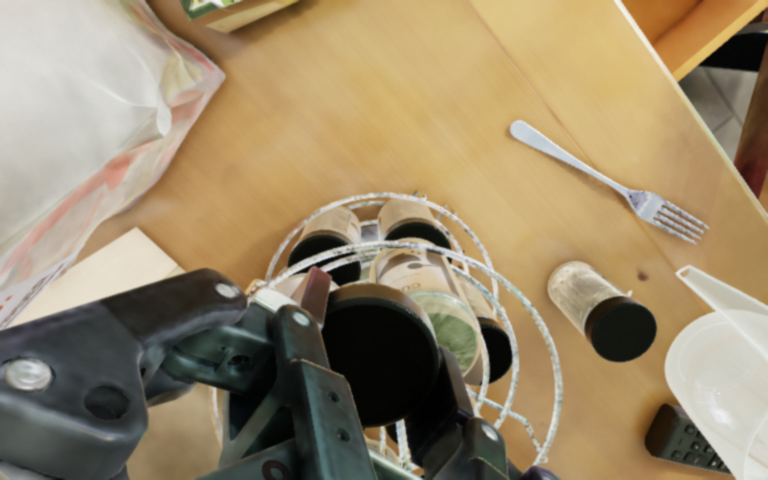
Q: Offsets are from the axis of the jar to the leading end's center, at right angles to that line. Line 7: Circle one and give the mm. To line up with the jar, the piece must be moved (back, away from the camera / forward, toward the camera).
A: Back, away from the camera, 15.7 mm
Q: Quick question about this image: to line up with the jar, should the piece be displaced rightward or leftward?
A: It should be displaced rightward.
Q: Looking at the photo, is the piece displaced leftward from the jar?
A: Yes
